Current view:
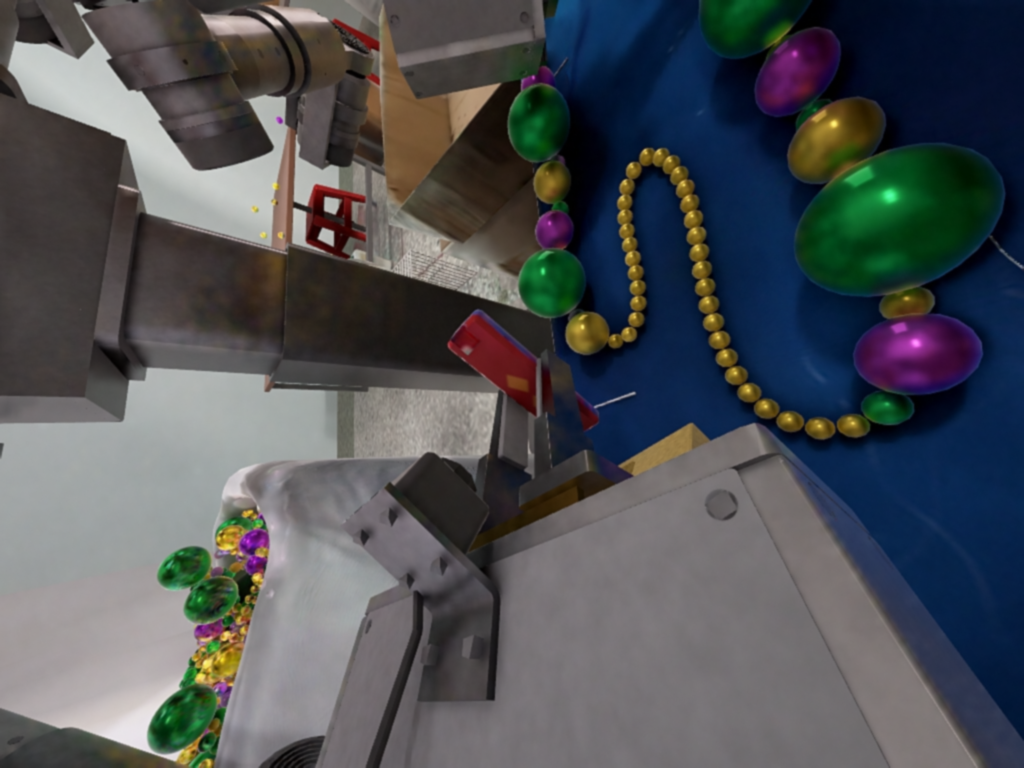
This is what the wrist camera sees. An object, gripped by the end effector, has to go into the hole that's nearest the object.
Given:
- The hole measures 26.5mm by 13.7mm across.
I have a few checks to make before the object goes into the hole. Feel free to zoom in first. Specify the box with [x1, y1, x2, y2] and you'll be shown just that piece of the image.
[450, 330, 670, 550]
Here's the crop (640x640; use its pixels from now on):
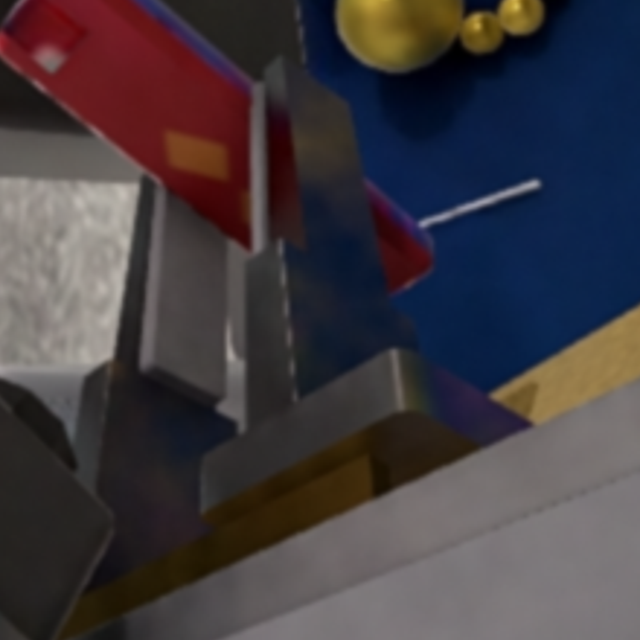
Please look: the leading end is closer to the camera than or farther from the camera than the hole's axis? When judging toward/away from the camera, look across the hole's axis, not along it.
farther
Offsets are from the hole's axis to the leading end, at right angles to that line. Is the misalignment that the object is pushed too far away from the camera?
Yes
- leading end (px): [389, 286]
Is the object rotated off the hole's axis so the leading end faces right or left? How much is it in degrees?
6.0° right
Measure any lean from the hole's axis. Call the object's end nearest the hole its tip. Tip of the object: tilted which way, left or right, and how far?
6.0° to the right
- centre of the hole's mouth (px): [473, 434]
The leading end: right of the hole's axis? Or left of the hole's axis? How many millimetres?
7.2 mm right
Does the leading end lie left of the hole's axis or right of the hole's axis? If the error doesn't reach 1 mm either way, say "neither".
right
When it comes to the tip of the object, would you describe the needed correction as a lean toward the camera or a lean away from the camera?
Toward
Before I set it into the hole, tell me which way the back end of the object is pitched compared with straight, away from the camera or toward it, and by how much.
Toward the camera by 19.6°
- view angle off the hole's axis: 70.9°
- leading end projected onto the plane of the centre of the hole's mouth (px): [492, 393]
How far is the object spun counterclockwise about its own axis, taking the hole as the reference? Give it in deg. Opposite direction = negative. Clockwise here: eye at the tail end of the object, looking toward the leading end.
2.7
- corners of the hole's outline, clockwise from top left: [427, 441], [541, 375], [527, 425], [407, 491]
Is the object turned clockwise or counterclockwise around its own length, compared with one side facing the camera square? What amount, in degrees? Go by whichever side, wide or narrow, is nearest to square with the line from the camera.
31.9° clockwise
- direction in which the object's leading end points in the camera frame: [0.75, 0.61, 0.27]
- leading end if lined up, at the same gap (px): [364, 321]
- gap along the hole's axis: 25.9 mm
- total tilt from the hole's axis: 20.5°
